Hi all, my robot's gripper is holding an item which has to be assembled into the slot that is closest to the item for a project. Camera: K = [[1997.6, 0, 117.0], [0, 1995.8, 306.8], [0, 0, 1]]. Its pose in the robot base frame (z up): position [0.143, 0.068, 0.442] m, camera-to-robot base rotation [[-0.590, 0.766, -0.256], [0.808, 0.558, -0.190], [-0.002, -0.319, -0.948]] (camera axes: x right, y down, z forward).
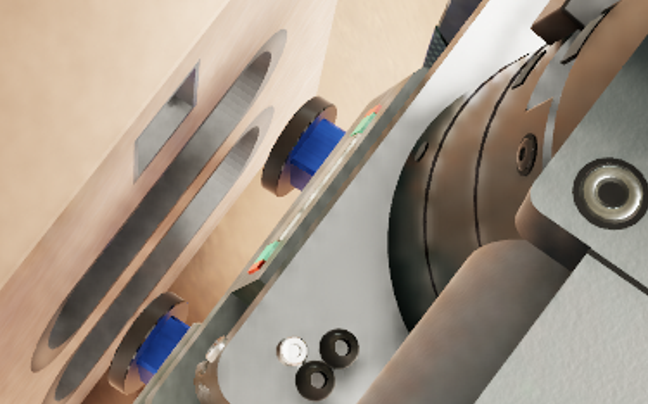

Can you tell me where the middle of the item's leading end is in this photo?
(216, 238)

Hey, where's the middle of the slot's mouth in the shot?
(162, 198)

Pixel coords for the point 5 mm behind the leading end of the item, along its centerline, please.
(237, 251)

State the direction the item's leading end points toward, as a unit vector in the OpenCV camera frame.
[-0.80, -0.53, 0.28]

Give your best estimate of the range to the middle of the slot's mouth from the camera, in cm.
40.4 cm

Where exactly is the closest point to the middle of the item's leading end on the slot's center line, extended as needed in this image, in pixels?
(217, 236)

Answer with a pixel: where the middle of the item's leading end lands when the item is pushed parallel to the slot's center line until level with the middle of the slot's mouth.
(161, 200)

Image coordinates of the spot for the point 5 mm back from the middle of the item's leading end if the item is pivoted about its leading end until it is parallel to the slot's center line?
(237, 251)

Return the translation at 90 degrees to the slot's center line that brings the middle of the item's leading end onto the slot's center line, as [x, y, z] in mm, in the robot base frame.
[-0.2, 0.0, 0.6]

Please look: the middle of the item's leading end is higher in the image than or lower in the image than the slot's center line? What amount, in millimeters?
lower, 0.4 mm

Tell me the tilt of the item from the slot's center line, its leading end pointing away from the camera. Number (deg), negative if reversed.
5

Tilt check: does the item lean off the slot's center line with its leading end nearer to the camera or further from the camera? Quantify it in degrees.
further, 5°

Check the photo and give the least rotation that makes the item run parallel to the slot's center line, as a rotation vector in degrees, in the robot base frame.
[-5, 0, 0]

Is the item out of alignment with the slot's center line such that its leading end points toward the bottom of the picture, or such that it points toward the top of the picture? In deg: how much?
down, 1°

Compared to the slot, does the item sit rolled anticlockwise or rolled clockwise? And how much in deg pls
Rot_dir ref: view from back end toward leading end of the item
anticlockwise, 1°
